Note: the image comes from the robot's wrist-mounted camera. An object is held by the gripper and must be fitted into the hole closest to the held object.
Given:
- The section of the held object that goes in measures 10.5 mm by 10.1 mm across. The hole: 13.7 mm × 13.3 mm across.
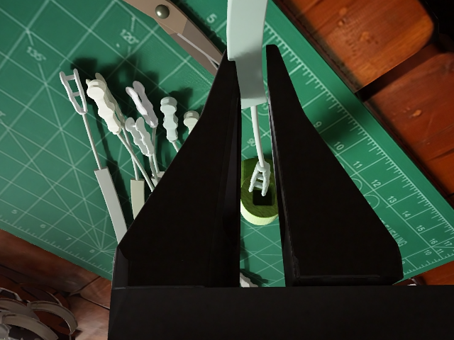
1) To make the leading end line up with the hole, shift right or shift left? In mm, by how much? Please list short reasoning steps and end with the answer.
Leading end at (258, 187), hole at (264, 194)
Gap along the axis ≈ 9.9 mm
Pushed straight in, it lands at (257, 191)
Its miss has a component of 6.2 px left
Scale that way ≈ 1.69 px/mm
Offset = 6.2 / 1.69 = 3.7 mm
Answer: right, 3.7 mm
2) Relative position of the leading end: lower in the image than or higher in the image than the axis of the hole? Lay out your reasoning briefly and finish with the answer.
Leading end at (258, 187), hole at (264, 194)
Gap along the axis ≈ 9.9 mm
Pushed straight in, it lands at (257, 191)
Its miss has a component of 2.9 px up in the image
Scale that way ≈ 1.66 px/mm
Offset = 2.9 / 1.66 = 1.7 mm
Answer: higher
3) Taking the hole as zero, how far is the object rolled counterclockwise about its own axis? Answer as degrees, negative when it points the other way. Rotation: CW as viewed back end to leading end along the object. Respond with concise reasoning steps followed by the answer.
Across its leading end, its midline runs from (250, 185) to (267, 190)
Matched to the hole, that would run from (249, 187) to (267, 188)
So it's rolled about 17° clockwise
Answer: -17
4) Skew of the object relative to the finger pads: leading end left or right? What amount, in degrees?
left, 8°
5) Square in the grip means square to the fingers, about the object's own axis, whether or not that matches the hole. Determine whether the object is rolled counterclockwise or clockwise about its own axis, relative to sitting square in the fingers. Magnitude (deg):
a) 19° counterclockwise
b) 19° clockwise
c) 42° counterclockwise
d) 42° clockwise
b
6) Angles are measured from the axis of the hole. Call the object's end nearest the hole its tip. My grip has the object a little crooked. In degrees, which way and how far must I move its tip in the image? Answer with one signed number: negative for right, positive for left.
-3°
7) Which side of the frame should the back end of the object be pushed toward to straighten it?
Left
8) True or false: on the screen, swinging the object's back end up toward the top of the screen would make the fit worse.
True
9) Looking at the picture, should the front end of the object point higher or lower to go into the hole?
higher
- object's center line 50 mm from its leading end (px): (270, 151)
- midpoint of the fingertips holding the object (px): (252, 57)
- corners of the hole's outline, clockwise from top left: (252, 182), (275, 183), (275, 205), (252, 205)
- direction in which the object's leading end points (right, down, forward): [-0.03, 0.37, 0.93]
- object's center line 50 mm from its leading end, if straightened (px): (265, 165)
